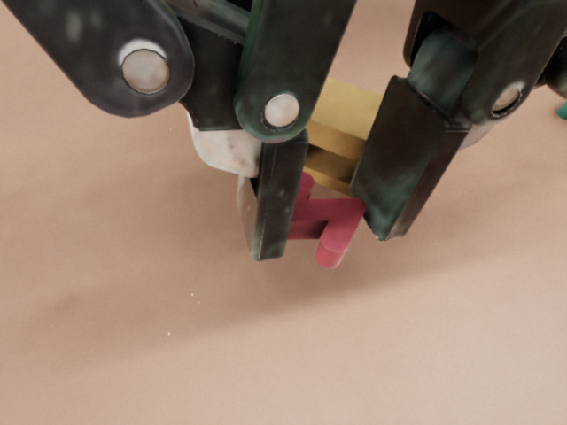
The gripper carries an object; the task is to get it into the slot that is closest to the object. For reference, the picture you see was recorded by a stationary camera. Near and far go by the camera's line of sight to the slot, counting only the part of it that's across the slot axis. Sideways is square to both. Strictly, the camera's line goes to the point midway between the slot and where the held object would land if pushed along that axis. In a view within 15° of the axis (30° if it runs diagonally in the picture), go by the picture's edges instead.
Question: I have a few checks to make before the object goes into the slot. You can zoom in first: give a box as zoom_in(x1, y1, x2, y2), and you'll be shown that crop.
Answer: zoom_in(230, 100, 420, 290)
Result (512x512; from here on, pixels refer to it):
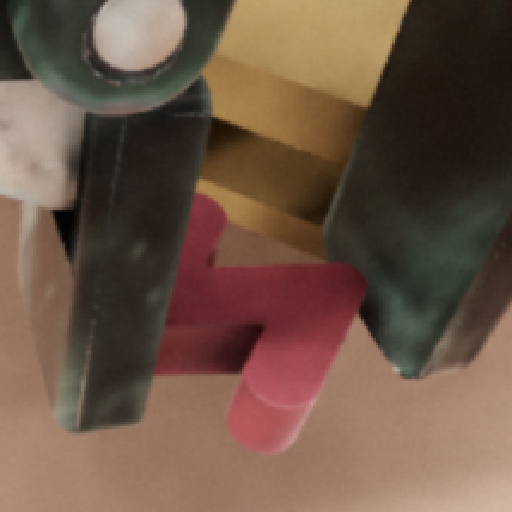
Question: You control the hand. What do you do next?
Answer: Swing the object's back end 2.0° to the left and 2.1° toward the viewer, pivoting on its leading end. Turn it 4.0° anticlockwise, as seen from its back end. Shift the object 5 mm to the left and 1 mm toward the viewer. Then push it straight in.
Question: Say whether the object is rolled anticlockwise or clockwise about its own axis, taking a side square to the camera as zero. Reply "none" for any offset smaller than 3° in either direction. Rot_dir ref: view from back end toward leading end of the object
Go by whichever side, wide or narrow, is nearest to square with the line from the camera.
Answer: anticlockwise
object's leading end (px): (264, 251)
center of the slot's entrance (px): (266, 171)
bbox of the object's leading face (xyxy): [168, 183, 371, 317]
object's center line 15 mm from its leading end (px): (212, 339)
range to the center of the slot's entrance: 11.3 cm
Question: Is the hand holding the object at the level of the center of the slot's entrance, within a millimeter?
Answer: no
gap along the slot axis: 11 mm
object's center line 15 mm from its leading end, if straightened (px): (210, 333)
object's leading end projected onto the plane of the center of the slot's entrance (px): (298, 200)
